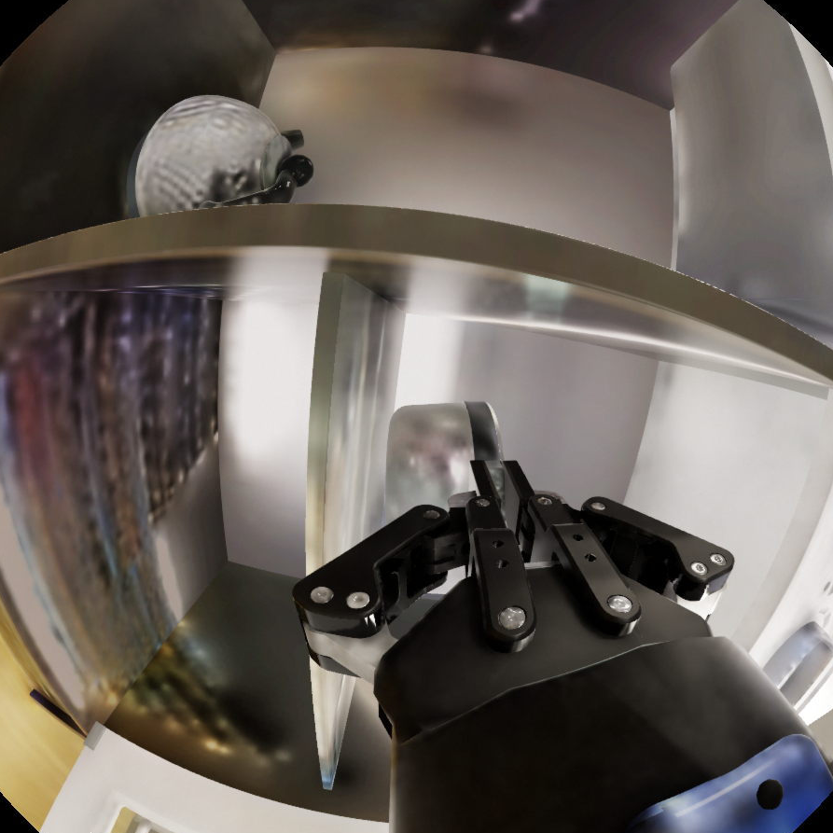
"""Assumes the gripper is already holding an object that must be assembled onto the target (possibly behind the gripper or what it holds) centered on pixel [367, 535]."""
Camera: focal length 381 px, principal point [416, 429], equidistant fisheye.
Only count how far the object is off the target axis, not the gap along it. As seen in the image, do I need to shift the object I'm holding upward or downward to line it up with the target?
downward
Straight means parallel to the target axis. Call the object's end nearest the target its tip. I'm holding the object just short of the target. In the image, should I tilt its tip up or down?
Up
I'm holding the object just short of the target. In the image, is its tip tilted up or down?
Down
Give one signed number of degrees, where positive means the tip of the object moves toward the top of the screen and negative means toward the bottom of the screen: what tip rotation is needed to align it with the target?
8
